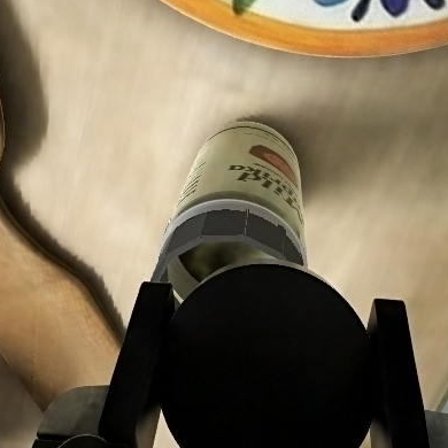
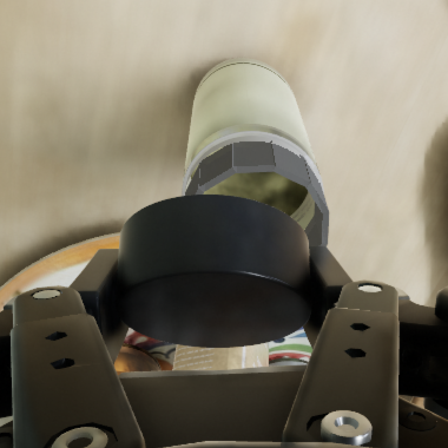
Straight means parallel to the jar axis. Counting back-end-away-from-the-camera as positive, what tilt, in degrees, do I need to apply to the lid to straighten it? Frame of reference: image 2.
-27 degrees
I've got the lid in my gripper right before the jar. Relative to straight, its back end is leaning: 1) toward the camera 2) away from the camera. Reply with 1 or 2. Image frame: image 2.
2
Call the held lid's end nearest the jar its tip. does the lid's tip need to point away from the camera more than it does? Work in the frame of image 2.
yes
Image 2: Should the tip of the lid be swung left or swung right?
It should be swung left.
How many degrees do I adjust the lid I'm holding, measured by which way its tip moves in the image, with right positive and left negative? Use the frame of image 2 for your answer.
-2°
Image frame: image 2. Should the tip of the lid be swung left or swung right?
It should be swung left.
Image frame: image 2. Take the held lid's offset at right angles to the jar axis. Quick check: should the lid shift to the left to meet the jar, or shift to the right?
It should shift to the right.
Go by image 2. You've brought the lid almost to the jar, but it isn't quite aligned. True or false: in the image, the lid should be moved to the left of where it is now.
False
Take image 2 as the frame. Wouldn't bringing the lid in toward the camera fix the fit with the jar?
No
